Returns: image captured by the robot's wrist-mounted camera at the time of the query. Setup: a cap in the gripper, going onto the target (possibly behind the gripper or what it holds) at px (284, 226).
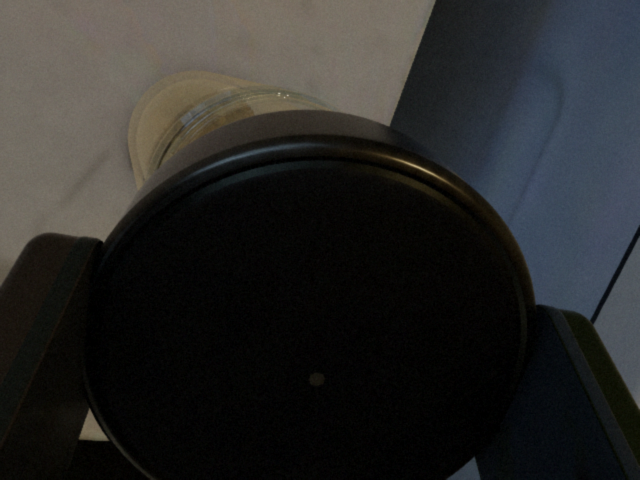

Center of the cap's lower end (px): (306, 299)
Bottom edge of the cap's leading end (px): (307, 444)
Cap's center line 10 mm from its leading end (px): (313, 343)
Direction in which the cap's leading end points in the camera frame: [-0.10, -0.40, 0.91]
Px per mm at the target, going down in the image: 5.2
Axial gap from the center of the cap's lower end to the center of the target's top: 28.4 mm
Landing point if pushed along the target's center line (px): (251, 231)
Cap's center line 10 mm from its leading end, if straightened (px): (336, 337)

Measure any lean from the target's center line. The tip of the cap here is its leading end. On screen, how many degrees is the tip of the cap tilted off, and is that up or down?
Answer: 3°, up

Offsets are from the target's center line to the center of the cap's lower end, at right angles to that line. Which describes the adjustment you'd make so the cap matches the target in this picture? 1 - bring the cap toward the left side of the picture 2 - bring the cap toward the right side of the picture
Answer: 2

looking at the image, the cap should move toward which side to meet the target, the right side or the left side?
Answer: the right side

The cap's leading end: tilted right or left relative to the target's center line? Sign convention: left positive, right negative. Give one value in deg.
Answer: -16

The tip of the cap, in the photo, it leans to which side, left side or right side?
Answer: right
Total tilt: 16°
